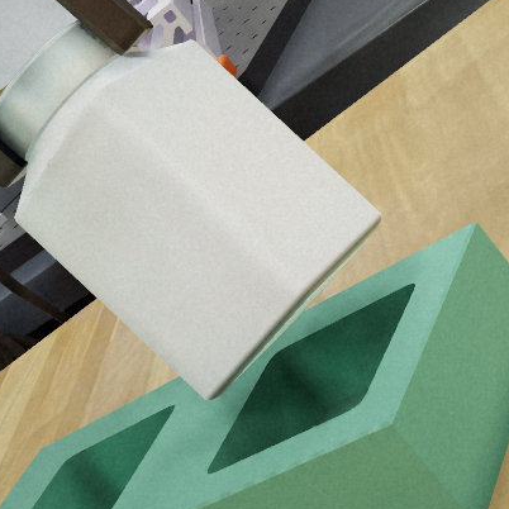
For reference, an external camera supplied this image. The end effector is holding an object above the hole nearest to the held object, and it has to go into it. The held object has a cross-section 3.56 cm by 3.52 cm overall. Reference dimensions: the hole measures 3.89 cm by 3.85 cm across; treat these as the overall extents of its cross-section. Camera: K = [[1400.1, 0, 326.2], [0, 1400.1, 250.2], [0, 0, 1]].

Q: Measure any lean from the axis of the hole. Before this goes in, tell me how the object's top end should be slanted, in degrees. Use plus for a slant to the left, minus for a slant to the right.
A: -7°

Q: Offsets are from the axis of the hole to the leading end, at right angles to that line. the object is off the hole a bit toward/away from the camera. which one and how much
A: away, 2.8 mm

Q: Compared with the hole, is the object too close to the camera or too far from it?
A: Too far

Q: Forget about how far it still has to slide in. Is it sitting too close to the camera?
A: No

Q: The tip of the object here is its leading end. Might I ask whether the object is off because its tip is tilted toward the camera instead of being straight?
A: Yes

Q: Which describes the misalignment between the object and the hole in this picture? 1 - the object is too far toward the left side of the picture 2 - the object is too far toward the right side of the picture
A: 2

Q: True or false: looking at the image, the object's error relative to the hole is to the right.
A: True
